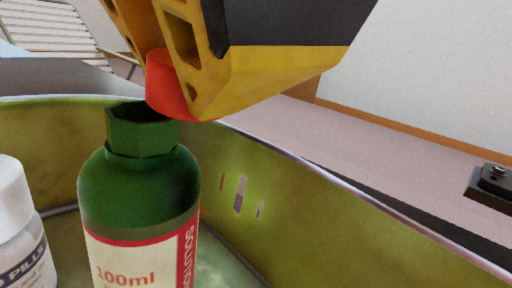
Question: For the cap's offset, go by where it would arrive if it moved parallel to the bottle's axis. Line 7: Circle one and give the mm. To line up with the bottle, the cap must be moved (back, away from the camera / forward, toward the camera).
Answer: Forward, toward the camera, 2.1 mm

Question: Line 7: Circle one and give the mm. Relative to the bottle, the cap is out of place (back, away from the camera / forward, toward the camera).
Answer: Back, away from the camera, 2.1 mm

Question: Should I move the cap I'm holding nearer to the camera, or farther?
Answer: I should move it nearer.

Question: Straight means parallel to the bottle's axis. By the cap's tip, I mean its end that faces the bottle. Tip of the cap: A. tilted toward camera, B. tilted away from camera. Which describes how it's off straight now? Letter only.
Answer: B

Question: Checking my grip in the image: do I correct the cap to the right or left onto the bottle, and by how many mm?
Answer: Left, 14.0 mm

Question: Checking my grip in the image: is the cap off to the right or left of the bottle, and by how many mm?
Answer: Right, 14.0 mm

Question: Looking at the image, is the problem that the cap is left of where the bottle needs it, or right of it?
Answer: It's right of it.

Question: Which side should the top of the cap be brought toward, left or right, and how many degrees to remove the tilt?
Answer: Left, 4°
